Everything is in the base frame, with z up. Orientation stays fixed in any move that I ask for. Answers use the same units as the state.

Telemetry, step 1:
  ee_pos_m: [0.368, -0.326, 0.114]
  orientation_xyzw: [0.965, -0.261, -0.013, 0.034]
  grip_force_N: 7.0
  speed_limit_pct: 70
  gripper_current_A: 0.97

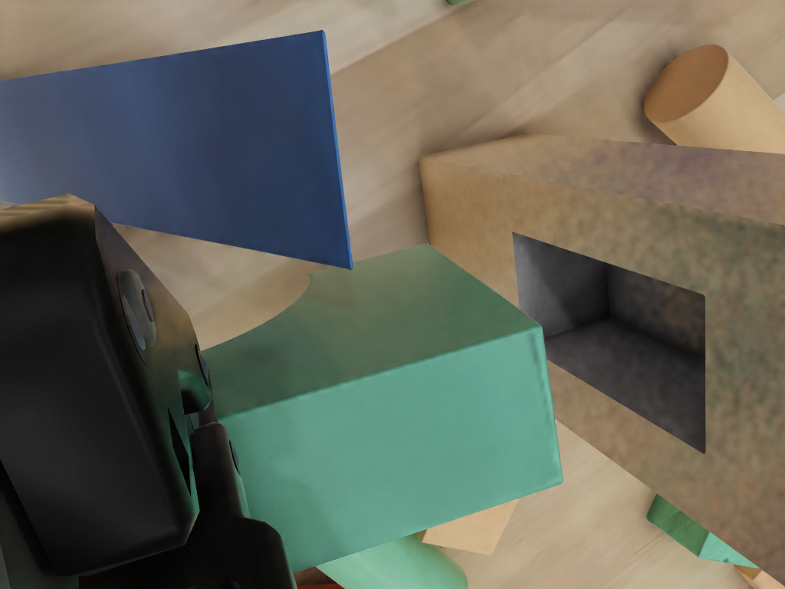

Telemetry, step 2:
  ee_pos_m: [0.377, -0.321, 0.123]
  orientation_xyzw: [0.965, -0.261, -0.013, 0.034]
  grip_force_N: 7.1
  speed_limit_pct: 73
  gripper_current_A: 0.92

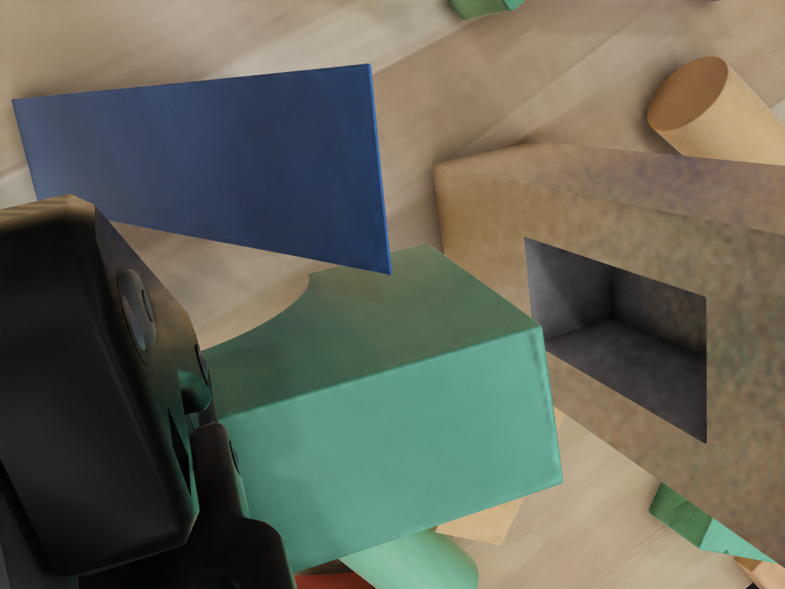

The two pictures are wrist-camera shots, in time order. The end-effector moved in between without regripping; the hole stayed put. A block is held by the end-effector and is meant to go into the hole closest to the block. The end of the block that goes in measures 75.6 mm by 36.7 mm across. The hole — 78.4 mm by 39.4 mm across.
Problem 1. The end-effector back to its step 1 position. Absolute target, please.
[0.368, -0.326, 0.114]
